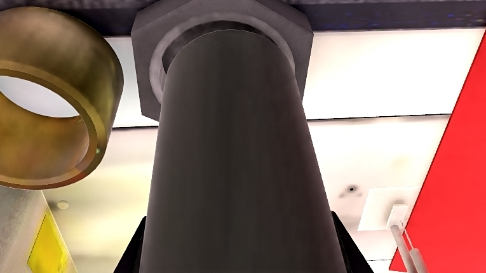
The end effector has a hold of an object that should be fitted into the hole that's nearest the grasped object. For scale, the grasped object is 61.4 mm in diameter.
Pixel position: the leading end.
(230, 87)

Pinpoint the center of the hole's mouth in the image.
(223, 77)

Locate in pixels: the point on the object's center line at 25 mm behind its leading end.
(232, 117)

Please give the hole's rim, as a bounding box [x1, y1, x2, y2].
[158, 20, 286, 125]

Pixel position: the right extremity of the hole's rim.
(286, 74)

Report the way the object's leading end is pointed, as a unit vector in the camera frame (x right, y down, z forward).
[-0.06, -0.53, 0.85]

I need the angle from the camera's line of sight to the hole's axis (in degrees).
35

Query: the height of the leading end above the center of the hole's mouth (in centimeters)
0.72

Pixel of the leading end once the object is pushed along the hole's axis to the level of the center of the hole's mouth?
(229, 78)

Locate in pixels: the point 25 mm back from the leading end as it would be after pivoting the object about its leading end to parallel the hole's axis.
(232, 121)

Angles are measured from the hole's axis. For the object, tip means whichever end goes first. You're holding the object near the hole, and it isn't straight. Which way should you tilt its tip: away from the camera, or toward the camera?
toward

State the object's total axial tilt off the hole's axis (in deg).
5

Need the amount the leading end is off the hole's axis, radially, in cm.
0.35
